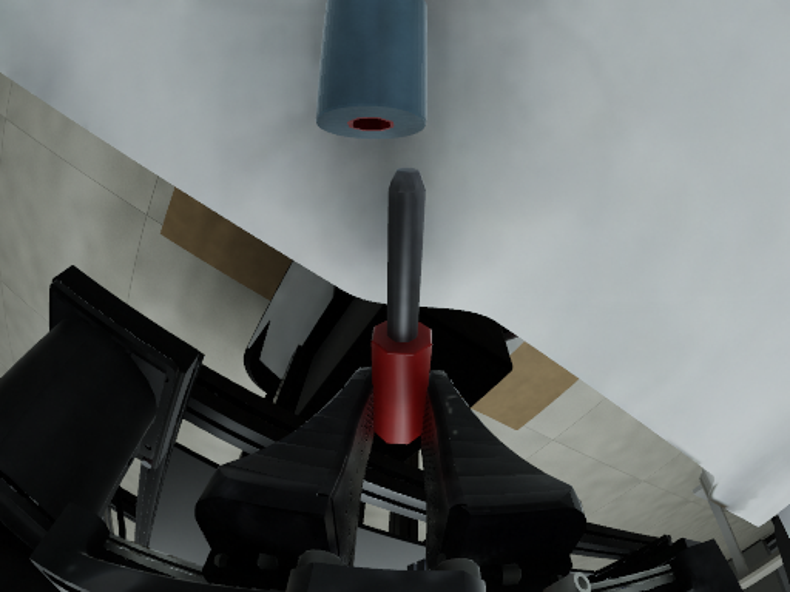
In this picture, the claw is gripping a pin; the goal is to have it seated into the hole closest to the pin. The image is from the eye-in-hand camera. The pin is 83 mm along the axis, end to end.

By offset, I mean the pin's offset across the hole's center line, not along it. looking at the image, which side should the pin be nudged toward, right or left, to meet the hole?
left

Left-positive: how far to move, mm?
8 mm

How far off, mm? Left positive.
-8 mm

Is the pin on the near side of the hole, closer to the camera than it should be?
Yes

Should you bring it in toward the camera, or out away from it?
Out away from it

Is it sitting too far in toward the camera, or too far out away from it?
Too far in toward the camera

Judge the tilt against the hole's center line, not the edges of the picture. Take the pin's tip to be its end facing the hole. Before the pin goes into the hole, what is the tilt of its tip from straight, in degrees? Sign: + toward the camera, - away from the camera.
+24°
